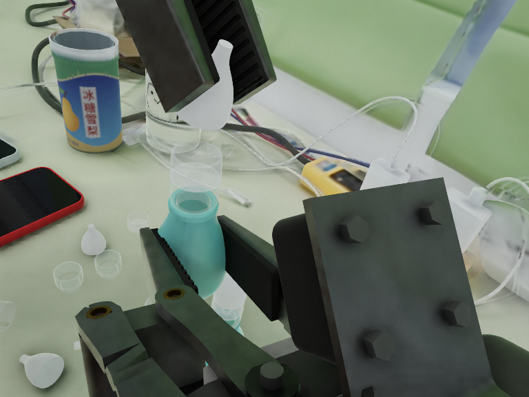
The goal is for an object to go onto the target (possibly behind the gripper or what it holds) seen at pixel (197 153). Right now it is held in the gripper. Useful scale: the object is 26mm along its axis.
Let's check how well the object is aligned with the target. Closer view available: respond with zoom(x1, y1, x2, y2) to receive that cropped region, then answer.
zoom(110, 0, 310, 200)
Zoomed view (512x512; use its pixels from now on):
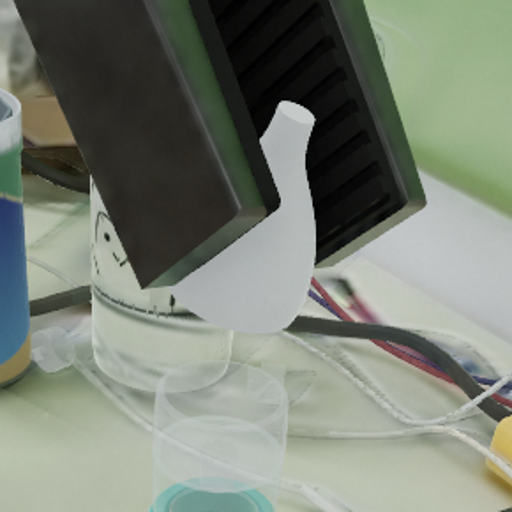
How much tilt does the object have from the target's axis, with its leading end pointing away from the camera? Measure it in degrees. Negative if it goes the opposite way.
+8
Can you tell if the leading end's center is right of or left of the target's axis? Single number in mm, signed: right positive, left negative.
-0.3
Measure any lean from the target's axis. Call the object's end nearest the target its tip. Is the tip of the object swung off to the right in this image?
No.
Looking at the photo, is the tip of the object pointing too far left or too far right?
It's pointing too far left.
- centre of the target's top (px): [223, 392]
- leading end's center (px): [230, 286]
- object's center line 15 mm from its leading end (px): [266, 192]
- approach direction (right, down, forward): [-0.18, 0.77, 0.62]
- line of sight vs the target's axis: 57°
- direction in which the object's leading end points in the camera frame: [-0.41, 0.64, 0.65]
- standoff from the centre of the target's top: 16.9 mm
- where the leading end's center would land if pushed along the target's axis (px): [221, 390]
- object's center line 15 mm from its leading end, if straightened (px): [239, 178]
